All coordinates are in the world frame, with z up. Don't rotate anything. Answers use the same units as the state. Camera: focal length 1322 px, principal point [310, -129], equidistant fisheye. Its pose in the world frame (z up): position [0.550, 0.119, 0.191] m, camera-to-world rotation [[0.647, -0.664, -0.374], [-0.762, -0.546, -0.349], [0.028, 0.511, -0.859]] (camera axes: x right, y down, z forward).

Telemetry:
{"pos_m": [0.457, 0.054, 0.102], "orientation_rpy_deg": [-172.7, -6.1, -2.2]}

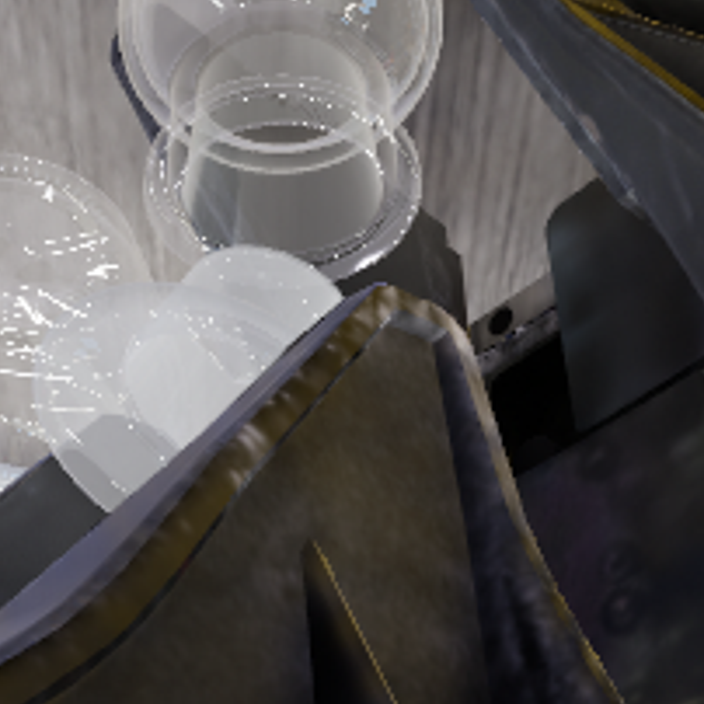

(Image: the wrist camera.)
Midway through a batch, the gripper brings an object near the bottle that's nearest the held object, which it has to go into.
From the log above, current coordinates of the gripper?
[0.457, 0.054, 0.102]
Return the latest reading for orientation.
[-172.7, -6.1, -2.2]
